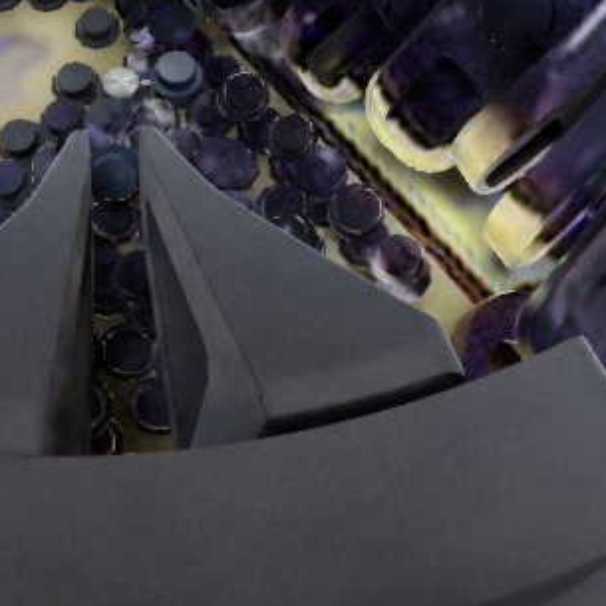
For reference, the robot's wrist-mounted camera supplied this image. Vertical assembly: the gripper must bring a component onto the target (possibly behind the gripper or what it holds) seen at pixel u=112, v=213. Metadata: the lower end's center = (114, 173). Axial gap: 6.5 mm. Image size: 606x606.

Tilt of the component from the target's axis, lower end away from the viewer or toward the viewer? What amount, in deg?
37° away
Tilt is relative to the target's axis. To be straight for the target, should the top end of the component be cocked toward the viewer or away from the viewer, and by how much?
Away from the viewer, 37°
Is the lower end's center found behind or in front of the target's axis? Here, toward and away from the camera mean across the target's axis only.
Behind
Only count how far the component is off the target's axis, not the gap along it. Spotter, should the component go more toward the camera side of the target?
Yes
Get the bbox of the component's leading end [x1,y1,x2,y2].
[83, 144, 144, 202]
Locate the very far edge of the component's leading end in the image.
(107, 144)
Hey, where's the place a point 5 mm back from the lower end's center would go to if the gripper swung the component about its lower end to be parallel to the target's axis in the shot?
(112, 164)
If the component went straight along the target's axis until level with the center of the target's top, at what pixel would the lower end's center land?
(116, 185)
